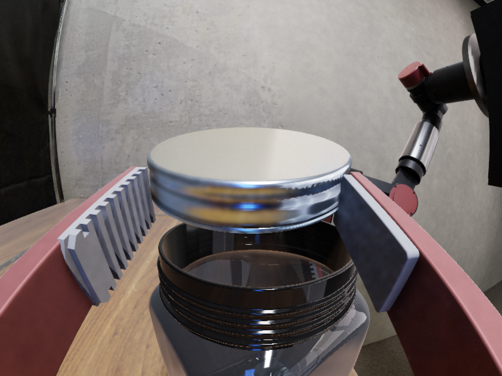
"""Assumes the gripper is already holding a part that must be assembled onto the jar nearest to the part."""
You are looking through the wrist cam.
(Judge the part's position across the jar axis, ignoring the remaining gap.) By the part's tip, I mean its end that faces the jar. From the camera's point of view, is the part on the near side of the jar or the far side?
The far side.
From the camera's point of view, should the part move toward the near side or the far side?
Toward the near side.
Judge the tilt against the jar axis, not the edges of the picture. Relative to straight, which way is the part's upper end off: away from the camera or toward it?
Its upper end is off toward the camera.
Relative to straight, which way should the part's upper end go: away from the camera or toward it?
Its upper end should go away from the camera.
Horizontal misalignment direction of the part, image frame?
left
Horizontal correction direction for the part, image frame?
right
